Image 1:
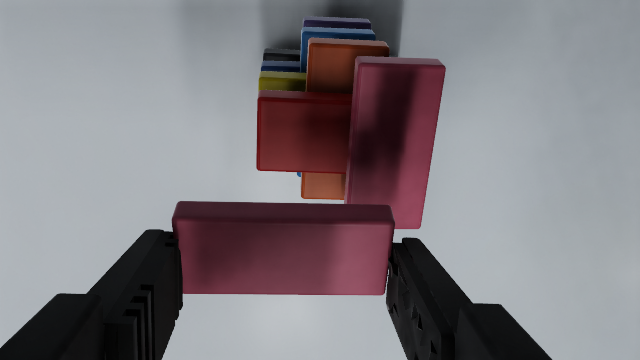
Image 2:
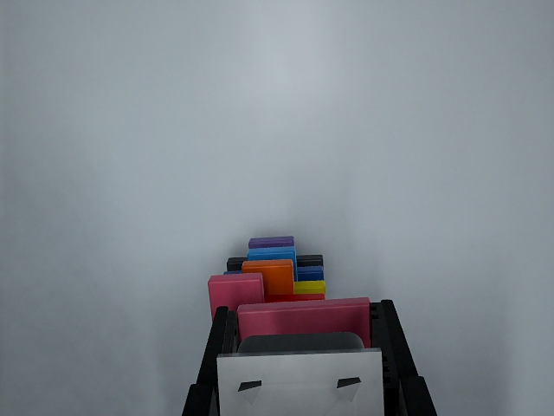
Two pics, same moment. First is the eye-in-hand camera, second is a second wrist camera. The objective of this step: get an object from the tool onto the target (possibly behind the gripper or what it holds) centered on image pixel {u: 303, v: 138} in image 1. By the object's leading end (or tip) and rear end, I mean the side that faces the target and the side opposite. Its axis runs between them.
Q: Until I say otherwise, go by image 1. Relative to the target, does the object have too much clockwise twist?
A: No.

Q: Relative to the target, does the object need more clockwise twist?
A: Yes.

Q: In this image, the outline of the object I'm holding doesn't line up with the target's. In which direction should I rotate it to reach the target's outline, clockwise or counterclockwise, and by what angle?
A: Clockwise, 2°.

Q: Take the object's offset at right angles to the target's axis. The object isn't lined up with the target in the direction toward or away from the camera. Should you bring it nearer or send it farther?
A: Nearer

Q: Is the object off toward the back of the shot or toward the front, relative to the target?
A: Toward the back

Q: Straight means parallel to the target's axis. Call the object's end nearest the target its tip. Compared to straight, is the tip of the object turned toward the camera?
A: Yes

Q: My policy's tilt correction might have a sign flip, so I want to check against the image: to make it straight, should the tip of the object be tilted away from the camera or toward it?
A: The tip should be tilted away from the camera.

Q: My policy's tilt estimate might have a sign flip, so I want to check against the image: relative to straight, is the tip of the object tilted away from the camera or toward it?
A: The tip is tilted toward the camera.

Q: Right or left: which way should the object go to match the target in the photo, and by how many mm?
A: Right, 5.0 mm

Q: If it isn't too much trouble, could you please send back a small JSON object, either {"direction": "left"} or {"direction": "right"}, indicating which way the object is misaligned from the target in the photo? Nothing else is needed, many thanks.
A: {"direction": "left"}
